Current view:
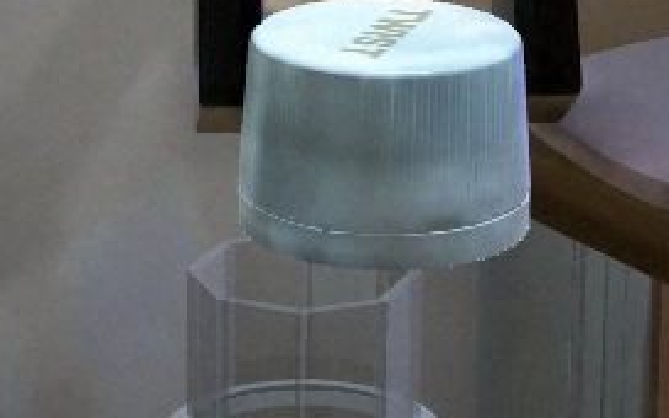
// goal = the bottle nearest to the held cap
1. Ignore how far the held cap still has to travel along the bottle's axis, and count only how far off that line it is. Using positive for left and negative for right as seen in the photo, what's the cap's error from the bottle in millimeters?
-8.7 mm
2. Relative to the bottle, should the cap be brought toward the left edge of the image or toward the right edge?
It should be brought toward the left edge.
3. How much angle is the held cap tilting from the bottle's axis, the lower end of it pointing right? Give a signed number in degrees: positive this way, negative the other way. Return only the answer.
0
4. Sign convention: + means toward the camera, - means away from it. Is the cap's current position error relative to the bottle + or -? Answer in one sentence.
The error is +.
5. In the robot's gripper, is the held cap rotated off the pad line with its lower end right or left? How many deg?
left, 1°
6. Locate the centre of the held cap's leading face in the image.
(383,219)
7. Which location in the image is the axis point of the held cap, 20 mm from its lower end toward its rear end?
(387,46)
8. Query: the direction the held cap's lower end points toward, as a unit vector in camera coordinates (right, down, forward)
[-0.02, 0.97, 0.26]
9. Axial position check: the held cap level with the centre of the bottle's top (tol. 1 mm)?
no
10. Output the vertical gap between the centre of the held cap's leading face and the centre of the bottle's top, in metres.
0.0099 m
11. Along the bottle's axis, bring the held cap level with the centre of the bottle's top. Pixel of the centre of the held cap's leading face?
(382,303)
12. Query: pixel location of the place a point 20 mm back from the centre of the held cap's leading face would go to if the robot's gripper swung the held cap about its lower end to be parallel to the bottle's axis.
(386,46)
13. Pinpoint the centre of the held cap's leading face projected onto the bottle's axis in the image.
(306,188)
